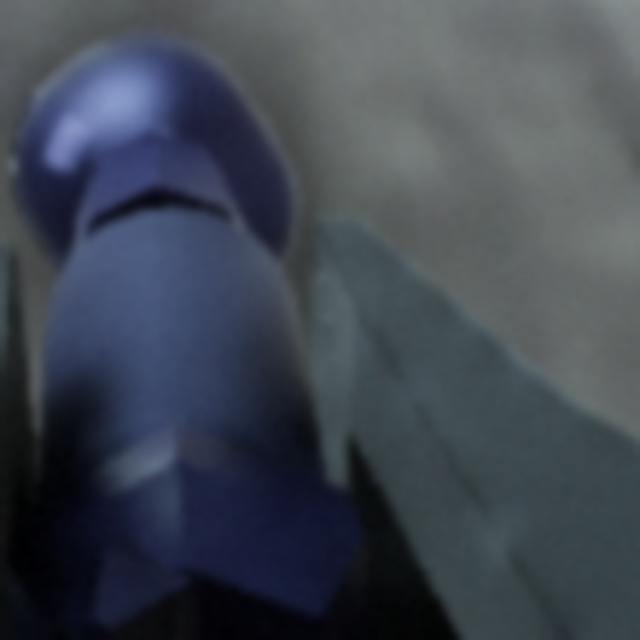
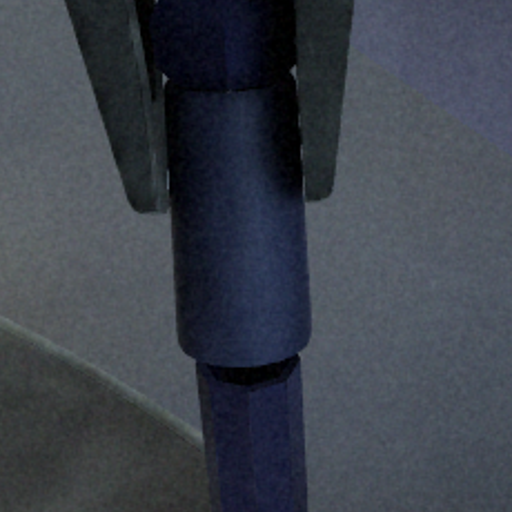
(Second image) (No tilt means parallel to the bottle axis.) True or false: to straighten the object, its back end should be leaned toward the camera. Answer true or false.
true
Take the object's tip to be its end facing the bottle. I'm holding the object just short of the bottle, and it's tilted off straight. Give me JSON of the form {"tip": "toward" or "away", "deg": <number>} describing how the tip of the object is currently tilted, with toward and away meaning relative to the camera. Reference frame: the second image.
{"tip": "toward", "deg": 8}
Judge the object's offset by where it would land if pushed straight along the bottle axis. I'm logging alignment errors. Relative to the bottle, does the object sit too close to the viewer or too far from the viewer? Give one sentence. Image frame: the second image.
It sits too far from the viewer.
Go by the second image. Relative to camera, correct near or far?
Near
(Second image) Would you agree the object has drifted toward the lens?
No
